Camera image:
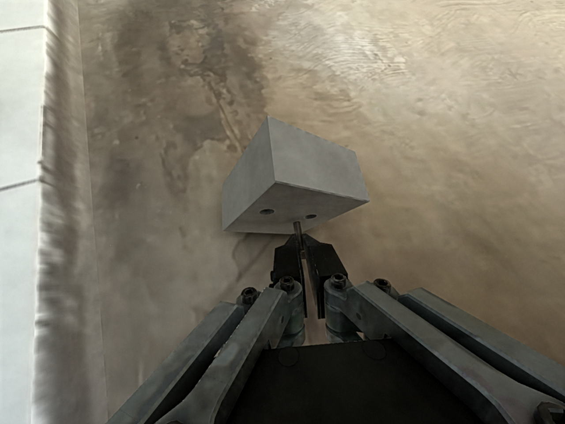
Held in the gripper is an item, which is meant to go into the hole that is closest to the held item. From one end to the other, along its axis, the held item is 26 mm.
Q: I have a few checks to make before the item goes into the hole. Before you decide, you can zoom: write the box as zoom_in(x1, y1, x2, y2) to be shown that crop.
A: zoom_in(250, 190, 350, 290)
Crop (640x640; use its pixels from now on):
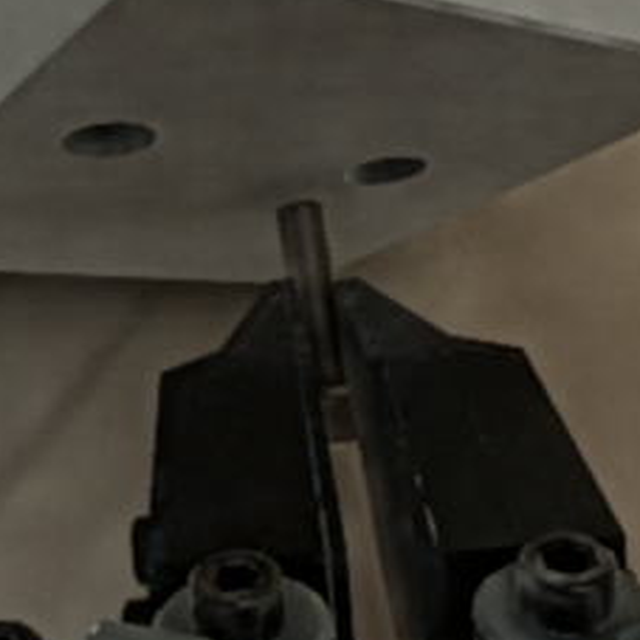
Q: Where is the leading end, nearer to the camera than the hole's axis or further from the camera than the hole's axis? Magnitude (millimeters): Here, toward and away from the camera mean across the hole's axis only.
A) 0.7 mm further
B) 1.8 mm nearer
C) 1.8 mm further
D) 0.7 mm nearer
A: C
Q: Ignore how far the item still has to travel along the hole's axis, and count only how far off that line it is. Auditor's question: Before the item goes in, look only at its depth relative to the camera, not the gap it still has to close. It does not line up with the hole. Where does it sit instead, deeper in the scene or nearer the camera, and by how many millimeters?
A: Deeper in the scene, 1.8 mm
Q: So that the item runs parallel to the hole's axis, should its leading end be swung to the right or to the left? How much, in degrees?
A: 0°
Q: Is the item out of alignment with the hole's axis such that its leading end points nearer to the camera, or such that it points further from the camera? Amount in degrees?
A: nearer, 1°
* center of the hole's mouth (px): (385, 171)
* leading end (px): (299, 206)
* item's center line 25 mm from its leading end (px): (332, 433)
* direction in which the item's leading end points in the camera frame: [-0.12, -0.93, 0.34]
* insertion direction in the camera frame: [-0.12, -0.93, 0.35]
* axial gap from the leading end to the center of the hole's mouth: 1.9 mm
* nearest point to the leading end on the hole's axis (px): (388, 187)
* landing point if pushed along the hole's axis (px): (296, 190)
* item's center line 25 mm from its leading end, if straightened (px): (333, 432)
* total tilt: 1°
